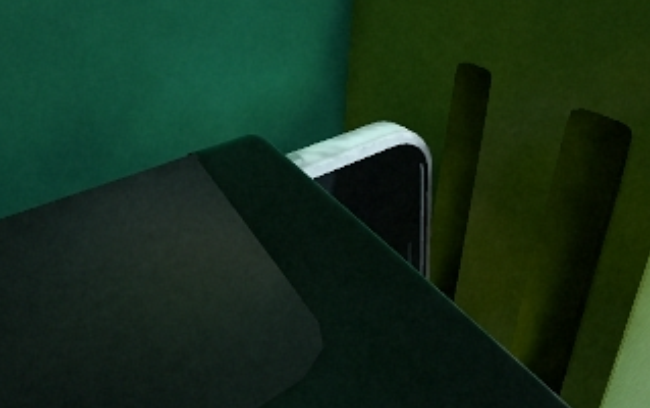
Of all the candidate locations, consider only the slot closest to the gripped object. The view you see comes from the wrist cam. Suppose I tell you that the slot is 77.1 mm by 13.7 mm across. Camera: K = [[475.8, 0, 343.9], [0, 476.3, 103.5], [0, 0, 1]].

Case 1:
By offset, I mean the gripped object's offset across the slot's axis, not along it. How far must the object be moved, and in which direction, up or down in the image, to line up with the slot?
5.6 mm up

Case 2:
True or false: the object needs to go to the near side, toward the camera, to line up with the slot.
True

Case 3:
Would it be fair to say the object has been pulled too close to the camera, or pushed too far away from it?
pushed

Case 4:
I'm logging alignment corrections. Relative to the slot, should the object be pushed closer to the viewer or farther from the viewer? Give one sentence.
It should be pushed closer to the viewer.

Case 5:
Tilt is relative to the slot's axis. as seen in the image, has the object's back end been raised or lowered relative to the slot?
it's been lowered.

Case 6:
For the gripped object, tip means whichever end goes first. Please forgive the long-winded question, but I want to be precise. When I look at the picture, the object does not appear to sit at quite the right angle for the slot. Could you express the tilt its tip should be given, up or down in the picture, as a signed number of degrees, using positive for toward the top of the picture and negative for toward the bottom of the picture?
-12°

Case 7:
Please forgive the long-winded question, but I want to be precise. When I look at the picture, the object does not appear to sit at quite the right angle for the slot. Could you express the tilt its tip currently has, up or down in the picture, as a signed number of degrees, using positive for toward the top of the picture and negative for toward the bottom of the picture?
+12°
